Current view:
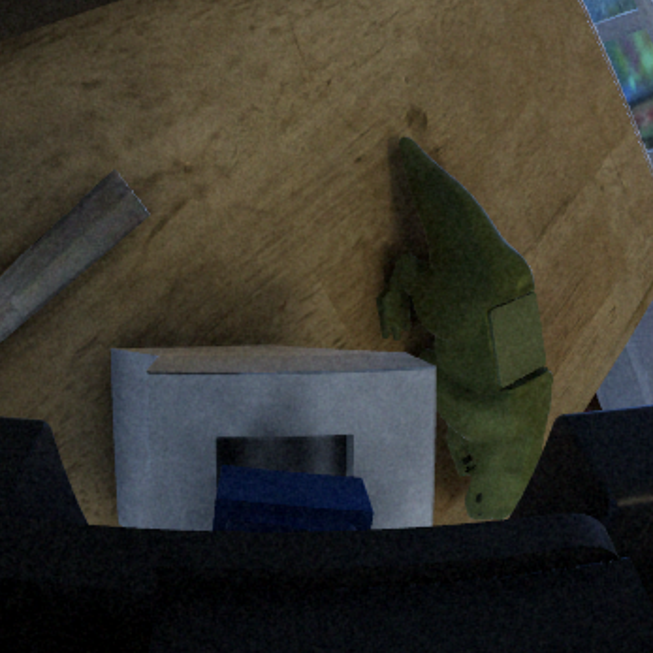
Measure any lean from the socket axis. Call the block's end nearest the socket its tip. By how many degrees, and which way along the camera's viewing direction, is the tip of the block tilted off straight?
5.0° toward the camera

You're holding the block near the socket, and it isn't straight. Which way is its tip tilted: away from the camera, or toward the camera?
toward

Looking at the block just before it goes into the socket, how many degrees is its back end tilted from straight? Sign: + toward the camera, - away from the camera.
-5.0°

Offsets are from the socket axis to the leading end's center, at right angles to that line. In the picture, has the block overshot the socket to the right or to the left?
It has overshot to the left.

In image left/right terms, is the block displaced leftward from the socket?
Yes

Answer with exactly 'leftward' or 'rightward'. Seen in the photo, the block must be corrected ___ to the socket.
rightward

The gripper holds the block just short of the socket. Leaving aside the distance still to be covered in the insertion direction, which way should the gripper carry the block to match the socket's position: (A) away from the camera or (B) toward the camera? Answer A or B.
B

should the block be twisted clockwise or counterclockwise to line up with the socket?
counterclockwise

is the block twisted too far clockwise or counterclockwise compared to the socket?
clockwise

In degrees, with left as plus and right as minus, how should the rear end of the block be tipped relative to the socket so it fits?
-4.2°

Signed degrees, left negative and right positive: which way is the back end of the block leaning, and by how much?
-4.2°

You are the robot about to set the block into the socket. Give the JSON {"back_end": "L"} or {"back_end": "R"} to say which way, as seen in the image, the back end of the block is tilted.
{"back_end": "L"}
